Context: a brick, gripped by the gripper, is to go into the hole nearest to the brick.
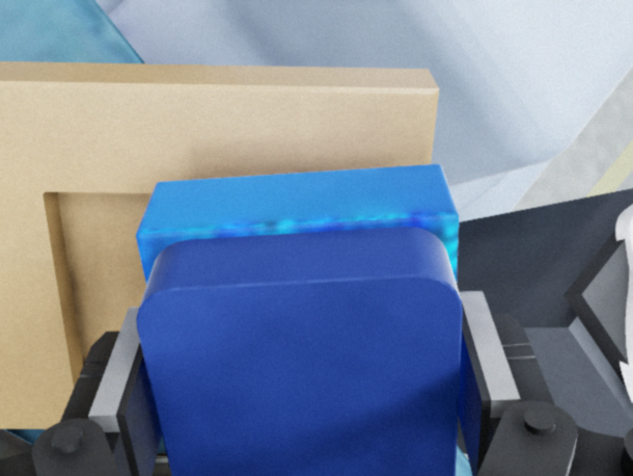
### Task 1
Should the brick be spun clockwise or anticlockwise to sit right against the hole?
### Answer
clockwise
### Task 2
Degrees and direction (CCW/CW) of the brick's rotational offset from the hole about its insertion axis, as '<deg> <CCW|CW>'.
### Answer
6 CCW
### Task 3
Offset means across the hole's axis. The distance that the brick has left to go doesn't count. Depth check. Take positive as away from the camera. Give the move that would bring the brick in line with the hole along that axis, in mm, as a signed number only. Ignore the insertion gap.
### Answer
+23.7
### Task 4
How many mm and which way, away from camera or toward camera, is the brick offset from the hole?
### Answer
23.7 mm toward the camera.
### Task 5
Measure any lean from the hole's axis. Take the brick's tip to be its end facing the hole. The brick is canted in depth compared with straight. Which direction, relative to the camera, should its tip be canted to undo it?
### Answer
Away from the camera
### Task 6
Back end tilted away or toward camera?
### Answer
away
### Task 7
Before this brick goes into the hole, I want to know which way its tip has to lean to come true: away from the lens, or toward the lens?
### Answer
Away from the lens
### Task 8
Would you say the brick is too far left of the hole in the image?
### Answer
No
